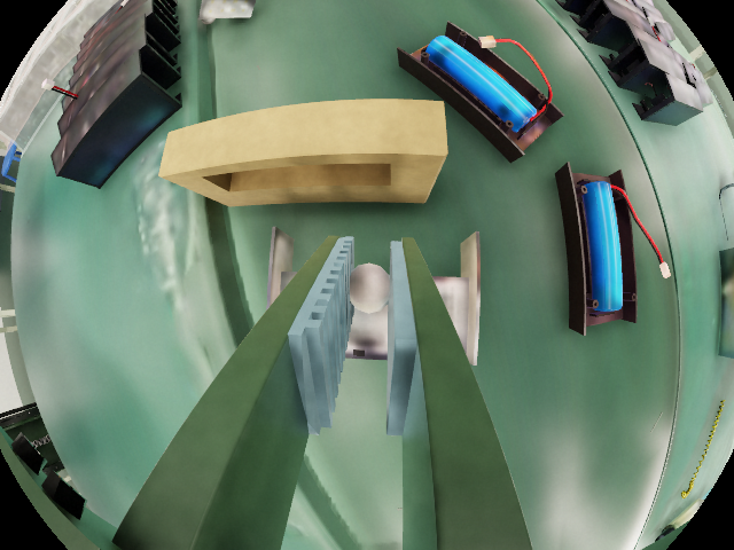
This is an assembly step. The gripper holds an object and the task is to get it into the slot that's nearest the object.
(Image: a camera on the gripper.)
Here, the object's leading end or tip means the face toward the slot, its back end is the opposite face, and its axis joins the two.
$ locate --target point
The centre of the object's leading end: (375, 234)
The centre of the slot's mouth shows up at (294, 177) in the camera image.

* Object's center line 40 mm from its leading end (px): (371, 348)
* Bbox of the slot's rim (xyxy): [200, 163, 390, 192]
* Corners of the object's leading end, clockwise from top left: (272, 226), (479, 231), (463, 243), (291, 239)
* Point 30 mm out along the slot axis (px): (288, 257)
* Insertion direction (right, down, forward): [0.03, -1.00, 0.01]
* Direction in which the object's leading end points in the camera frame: [0.04, -0.99, 0.09]
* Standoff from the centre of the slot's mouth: 20.8 mm
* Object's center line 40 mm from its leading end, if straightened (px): (371, 346)
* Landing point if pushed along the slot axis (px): (376, 179)
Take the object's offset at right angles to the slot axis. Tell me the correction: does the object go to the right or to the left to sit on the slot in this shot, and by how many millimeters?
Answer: To the left, 30.6 millimeters
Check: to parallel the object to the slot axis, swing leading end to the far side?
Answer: No
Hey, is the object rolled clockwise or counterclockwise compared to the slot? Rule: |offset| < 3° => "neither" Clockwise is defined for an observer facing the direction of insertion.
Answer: neither
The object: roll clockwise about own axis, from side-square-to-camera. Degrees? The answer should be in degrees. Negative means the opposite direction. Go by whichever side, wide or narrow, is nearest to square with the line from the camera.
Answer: -2.7
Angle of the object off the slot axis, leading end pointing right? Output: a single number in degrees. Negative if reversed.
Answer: 1.1
